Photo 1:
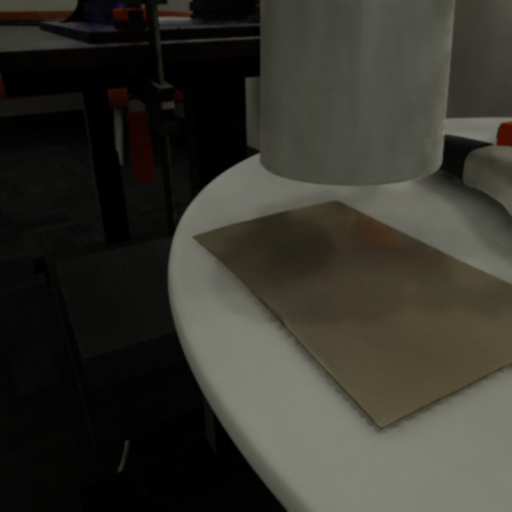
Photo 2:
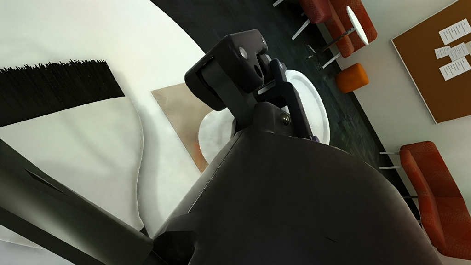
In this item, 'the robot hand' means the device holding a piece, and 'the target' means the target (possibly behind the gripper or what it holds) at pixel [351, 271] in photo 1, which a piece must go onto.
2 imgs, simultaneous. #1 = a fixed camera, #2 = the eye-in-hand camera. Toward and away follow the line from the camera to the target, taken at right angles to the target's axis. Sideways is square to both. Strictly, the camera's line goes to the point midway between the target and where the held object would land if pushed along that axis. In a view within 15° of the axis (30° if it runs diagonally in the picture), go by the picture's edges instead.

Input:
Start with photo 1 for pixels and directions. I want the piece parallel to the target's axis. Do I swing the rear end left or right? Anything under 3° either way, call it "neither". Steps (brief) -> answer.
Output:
Leading end at [347, 162]
50 mm back along its center line: [352, 58]
If it were straight, that would be at [355, 58]
The difference has a component of 3.2 px left
At about 2.14 px/mm, that's 3.2 / 2.14 = 1.5 mm
Its rear end leans asin(1.5 / 50) = 2° that way, so its leading end points right
Answer: neither

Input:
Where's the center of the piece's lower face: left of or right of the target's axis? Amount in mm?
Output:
6.5 mm left

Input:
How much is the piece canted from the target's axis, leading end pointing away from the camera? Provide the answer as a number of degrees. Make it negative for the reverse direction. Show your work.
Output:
If it were straight, the piece would be seen about 74° from end-on
It's seen about 76° from end-on
Its rear end leans 76 - 74 = 2° farther from the camera, so its leading end points closer to the camera
Answer: -2

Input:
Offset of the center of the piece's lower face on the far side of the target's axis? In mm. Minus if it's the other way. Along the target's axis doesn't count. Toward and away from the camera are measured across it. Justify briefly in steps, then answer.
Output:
Photo 1: leading end at [347, 162], target at [351, 271]
Photo 2: leading end at [227, 140], target at [209, 126]
Let g be the gap along the axis, d the offset away from photo 1's camera, and s the offset to the right in photo 1
s ≈ -6.5 mm
In photo 1 it looks 56.2 mm out along the axis: 0.88 g + 0.48 d + 0.01 s = 56.2
In photo 2 it looks 8.4 mm out along the axis: 0.6 g - 0.58 d - 0.56 s = 8.4
Solving: g = 43.7 mm, d = 37.0 mm
Answer: 37.0
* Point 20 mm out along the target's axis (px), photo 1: [355, 234]
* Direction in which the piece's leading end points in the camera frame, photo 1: [0.03, 0.91, 0.41]
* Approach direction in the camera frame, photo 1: [0.01, 0.89, 0.46]
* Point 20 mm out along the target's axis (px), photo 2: [216, 122]
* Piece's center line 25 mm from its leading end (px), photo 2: [238, 136]
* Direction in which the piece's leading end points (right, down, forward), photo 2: [-0.63, 0.26, 0.73]
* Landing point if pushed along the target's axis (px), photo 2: [211, 148]
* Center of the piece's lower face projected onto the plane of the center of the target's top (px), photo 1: [341, 238]
